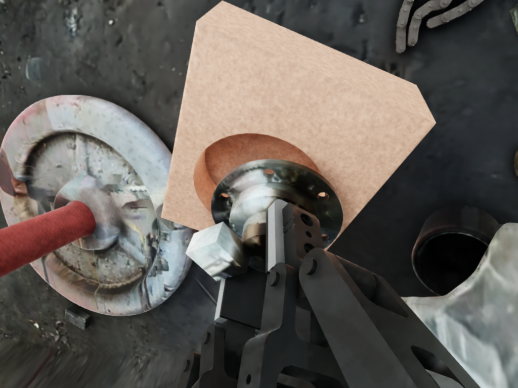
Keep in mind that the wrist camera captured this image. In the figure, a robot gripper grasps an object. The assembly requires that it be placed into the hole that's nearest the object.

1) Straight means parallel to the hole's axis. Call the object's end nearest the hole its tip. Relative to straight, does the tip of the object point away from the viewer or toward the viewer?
away
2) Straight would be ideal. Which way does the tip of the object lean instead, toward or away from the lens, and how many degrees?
Away from the lens, 2°
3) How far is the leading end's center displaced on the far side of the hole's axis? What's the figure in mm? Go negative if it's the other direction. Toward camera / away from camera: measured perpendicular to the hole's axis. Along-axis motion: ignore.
3.1
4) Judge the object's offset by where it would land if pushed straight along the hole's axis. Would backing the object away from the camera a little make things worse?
Yes
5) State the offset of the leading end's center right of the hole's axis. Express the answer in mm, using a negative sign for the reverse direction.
12.5
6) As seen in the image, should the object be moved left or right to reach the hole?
Left
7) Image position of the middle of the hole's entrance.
(257, 191)
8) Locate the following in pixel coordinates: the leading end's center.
(275, 212)
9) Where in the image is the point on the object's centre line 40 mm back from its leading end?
(265, 273)
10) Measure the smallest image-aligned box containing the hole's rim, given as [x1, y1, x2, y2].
[193, 133, 324, 235]
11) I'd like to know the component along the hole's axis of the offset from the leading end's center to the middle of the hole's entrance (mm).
10.3 mm
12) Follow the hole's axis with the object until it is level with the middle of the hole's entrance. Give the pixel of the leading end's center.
(278, 199)
